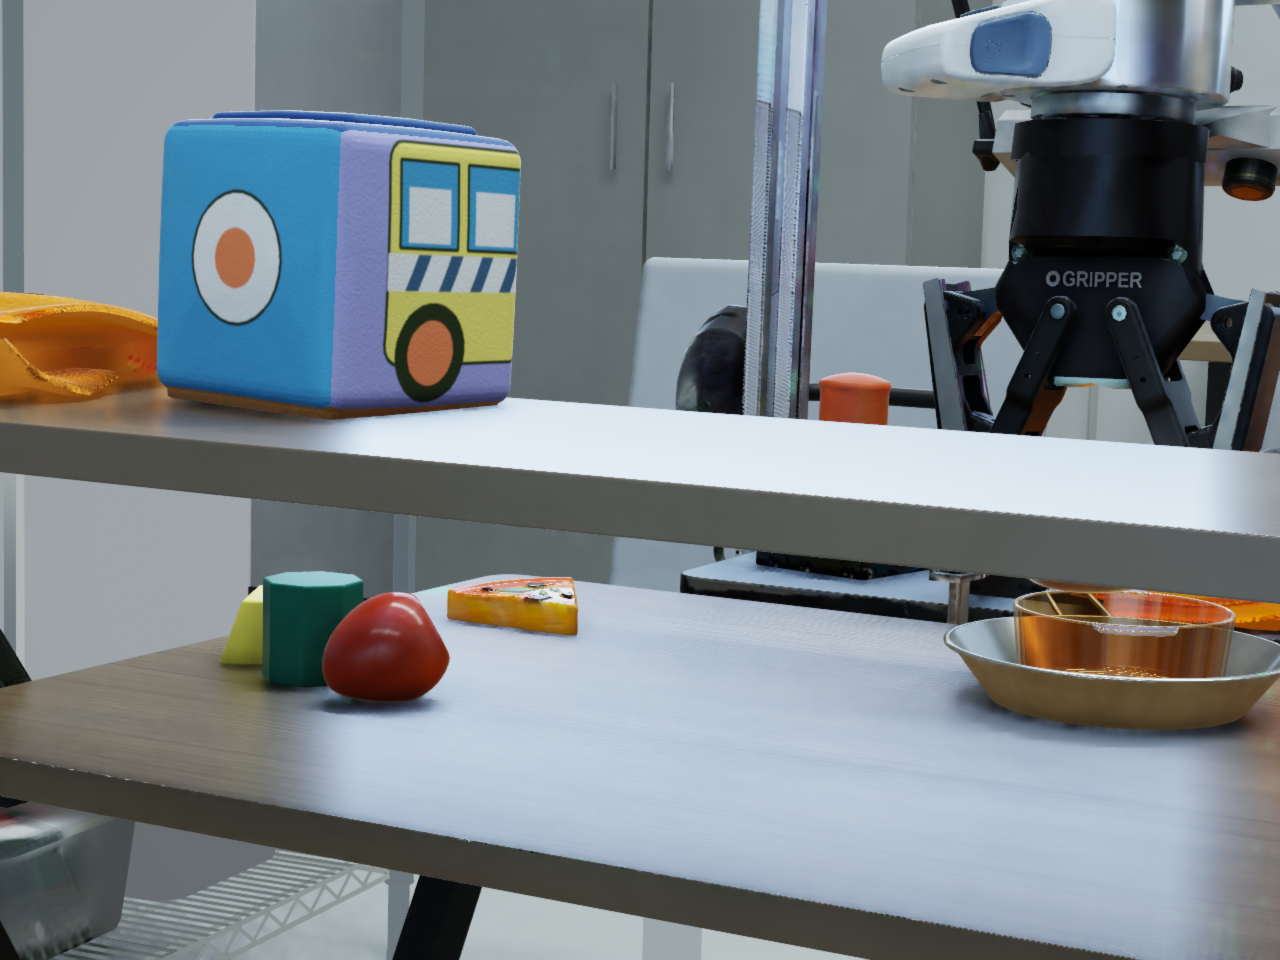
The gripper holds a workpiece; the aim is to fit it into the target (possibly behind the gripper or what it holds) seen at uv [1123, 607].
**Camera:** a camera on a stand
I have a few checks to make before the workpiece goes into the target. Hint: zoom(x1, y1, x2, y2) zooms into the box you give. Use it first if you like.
zoom(820, 380, 1280, 840)
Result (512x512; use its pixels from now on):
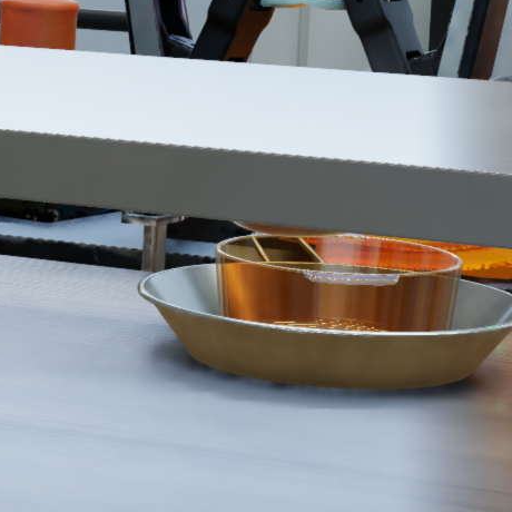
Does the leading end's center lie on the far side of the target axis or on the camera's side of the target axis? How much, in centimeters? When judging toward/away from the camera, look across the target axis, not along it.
Unclear from this view: somewhere between 0.30 cm to the camera's side and 0.80 cm to the far side. I'd look again from closer, or from another side.
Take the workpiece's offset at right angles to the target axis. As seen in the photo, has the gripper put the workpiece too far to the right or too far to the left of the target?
It has put it too far to the left.
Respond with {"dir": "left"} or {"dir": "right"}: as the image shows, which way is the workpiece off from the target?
{"dir": "left"}
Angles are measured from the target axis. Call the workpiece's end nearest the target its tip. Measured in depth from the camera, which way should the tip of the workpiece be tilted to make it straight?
Toward the camera
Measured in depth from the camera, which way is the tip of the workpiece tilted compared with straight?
Away from the camera
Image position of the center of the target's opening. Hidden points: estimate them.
(337, 253)
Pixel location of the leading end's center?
(299, 222)
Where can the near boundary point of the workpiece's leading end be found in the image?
(298, 241)
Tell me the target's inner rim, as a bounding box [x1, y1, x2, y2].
[220, 234, 457, 273]
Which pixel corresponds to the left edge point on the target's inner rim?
(219, 246)
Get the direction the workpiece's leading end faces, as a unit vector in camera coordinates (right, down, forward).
[0.02, 0.97, 0.23]
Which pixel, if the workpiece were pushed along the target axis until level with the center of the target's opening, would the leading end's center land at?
(298, 250)
